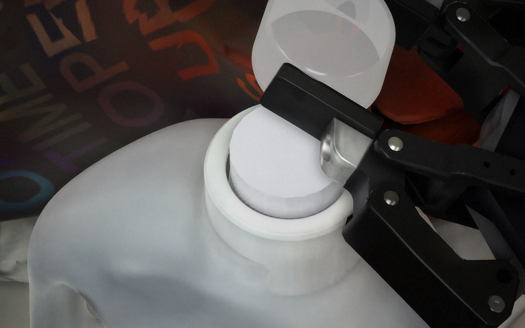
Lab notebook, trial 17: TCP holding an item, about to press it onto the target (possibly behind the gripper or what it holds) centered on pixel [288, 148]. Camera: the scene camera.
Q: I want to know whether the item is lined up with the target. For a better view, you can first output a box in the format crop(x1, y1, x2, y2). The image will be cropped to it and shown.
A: crop(170, 0, 480, 310)
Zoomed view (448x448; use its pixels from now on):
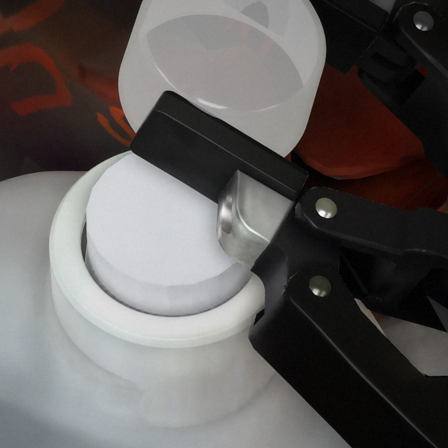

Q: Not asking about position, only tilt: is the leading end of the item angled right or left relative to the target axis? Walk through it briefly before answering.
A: Leading end at [214, 92]
20 mm back along its center line: [229, 47]
If it were straight, that would be at [216, 40]
The difference has a component of 13.4 px right
At about 4.36 px/mm, that's 13.4 / 4.36 = 3.1 mm
Its rear end leans asin(3.1 / 20) = 9° that way, so its leading end points left
Final answer: Left

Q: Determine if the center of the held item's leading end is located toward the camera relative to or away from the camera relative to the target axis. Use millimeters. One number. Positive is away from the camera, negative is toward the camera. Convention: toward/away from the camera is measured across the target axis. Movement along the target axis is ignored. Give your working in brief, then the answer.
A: Leading end at [214, 92], target at [171, 214]
Gap along the axis ≈ 15.8 mm
Pushed straight on, it lands at [212, 132]
Its miss has a component of 83.1 px away from the camera
Scale that way ≈ 3.42 px/mm
Offset = 83.1 / 3.42 = 24.3 mm
Final answer: 24.3

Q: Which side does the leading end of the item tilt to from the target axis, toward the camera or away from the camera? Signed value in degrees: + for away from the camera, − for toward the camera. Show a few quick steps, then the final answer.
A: Leading end at [214, 92]
20 mm back along its center line: [229, 47]
If it were straight, that would be at [216, 40]
The difference has a component of 5.8 px toward the camera
At about 3.43 px/mm, that's 5.8 / 3.43 = 1.7 mm
Its rear end leans asin(1.7 / 20) = 5° that way, so its leading end points away from the camera
Final answer: 5

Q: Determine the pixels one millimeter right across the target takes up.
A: 4.3
